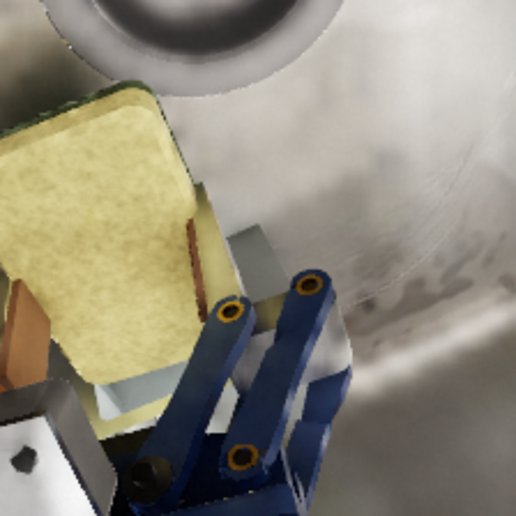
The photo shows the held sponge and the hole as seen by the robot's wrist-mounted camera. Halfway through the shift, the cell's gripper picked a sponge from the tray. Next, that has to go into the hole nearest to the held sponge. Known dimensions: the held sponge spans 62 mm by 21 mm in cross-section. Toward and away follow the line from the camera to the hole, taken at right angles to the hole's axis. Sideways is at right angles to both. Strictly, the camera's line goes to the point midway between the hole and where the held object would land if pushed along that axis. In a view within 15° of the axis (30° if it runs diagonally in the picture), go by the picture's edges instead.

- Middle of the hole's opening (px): [177, 364]
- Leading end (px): [168, 347]
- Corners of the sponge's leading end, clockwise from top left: [97, 349], [239, 303], [248, 343], [96, 389]
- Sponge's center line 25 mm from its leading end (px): [141, 300]
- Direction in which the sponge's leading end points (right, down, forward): [0.34, 0.74, 0.57]
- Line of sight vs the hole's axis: 41°
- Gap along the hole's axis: 3.3 mm
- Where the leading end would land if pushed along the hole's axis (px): [171, 352]
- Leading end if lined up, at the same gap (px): [174, 358]
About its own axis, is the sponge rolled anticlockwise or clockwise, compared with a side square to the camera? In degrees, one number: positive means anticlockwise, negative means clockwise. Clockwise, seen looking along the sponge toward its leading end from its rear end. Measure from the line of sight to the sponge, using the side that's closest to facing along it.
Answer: -18
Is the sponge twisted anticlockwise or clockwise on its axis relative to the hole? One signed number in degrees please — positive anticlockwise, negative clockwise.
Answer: -8
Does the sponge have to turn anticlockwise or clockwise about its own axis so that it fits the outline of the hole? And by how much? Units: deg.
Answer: Anticlockwise, 8°
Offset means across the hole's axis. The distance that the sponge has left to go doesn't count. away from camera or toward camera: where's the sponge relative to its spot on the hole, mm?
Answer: away from camera, 6.2 mm
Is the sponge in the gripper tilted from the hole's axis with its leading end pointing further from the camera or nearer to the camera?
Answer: Nearer
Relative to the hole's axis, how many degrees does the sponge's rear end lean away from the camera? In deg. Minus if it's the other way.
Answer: 4
